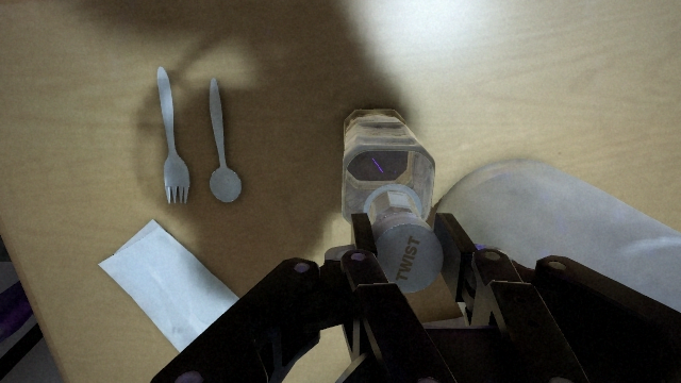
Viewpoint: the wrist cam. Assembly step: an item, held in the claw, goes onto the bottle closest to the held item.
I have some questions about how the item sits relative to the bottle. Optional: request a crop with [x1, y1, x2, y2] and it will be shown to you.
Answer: [330, 180, 470, 320]
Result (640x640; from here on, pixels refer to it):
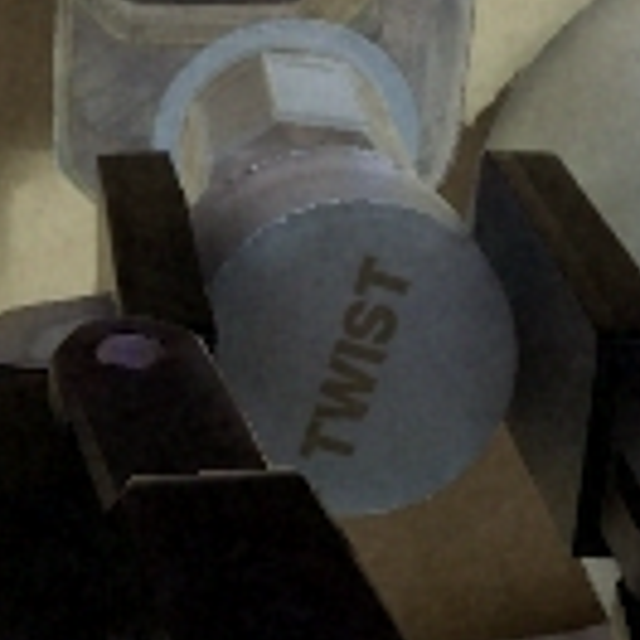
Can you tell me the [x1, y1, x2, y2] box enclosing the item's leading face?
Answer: [158, 142, 473, 447]
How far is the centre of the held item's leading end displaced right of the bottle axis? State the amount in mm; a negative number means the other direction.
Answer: -0.7
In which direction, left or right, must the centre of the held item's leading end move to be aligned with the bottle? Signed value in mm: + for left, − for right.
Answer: -0.7
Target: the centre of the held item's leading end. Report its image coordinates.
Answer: (316, 296)
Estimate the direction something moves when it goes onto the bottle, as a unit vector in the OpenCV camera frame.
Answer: [0.03, -0.35, 0.94]
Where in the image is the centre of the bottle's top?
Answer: (303, 217)
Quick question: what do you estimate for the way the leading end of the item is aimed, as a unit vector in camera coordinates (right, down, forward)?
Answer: [-0.01, -0.14, 0.99]
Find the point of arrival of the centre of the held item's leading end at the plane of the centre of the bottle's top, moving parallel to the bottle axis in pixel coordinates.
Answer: (297, 217)
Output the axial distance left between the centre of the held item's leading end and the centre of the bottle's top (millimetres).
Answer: 18.2 mm
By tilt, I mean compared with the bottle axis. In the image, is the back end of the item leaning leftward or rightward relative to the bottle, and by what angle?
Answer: Rightward, 6°
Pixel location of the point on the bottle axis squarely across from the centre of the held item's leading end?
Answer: (323, 296)
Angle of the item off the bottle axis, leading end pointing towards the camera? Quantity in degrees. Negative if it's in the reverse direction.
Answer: -11
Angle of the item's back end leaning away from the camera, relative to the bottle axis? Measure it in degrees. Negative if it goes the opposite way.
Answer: -11
